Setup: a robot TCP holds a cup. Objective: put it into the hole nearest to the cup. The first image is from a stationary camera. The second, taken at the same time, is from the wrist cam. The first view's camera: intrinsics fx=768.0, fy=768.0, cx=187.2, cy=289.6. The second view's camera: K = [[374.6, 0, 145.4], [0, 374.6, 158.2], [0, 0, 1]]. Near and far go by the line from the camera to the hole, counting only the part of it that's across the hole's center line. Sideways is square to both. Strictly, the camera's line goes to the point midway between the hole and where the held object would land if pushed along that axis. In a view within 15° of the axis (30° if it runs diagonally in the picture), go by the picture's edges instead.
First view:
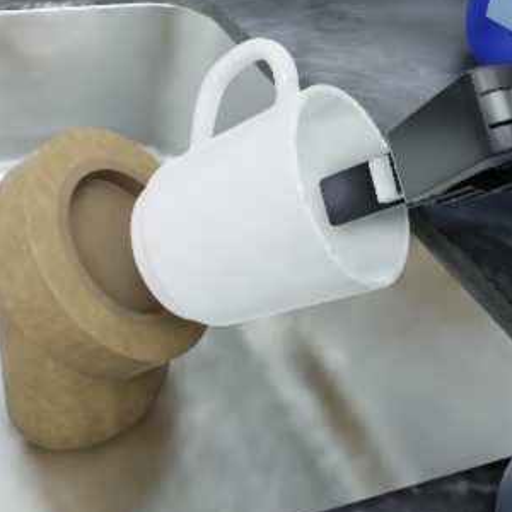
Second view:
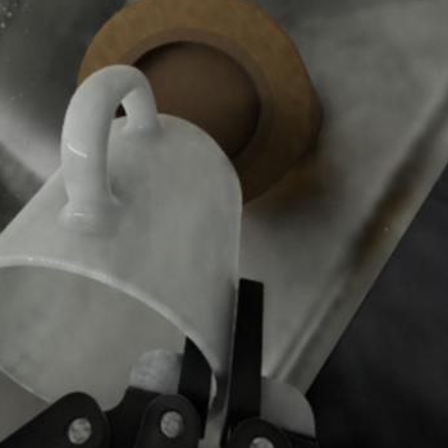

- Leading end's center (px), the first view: [183, 249]
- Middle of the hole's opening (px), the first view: [130, 240]
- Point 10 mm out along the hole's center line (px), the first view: [144, 232]
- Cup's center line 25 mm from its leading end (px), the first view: [225, 234]
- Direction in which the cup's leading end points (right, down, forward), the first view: [-0.72, 0.24, 0.65]
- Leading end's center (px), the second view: [161, 174]
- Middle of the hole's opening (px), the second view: [185, 116]
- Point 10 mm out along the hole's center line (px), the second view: [181, 123]
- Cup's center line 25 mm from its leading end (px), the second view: [146, 209]
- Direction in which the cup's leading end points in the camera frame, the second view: [0.27, -0.54, 0.80]
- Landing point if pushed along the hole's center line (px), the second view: [173, 145]
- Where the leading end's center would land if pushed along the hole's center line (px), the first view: [134, 275]

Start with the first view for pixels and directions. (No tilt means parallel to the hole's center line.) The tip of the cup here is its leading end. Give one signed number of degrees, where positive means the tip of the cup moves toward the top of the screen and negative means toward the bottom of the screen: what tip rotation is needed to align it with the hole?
-5

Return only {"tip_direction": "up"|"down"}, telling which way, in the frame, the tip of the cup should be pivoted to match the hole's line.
{"tip_direction": "down"}

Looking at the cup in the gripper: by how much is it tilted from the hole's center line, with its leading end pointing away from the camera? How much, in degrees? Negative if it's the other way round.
3

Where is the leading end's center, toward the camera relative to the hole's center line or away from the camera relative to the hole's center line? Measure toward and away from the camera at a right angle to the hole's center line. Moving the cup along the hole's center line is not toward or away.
Toward

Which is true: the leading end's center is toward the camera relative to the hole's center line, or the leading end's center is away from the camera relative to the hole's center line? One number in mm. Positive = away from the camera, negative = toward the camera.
-10.0
